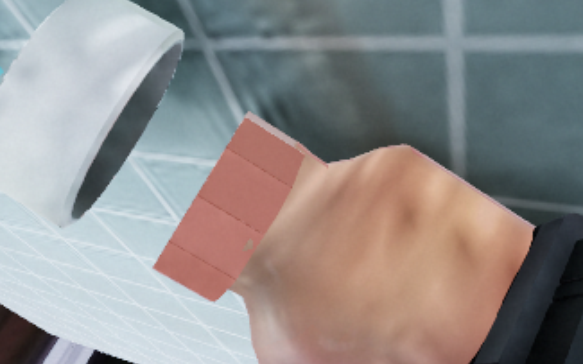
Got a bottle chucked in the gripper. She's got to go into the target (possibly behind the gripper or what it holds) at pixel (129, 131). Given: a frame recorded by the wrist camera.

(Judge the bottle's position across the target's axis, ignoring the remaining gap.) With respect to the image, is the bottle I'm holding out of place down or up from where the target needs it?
down
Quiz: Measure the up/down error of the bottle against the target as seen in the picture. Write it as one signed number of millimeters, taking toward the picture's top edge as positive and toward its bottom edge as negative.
-3 mm
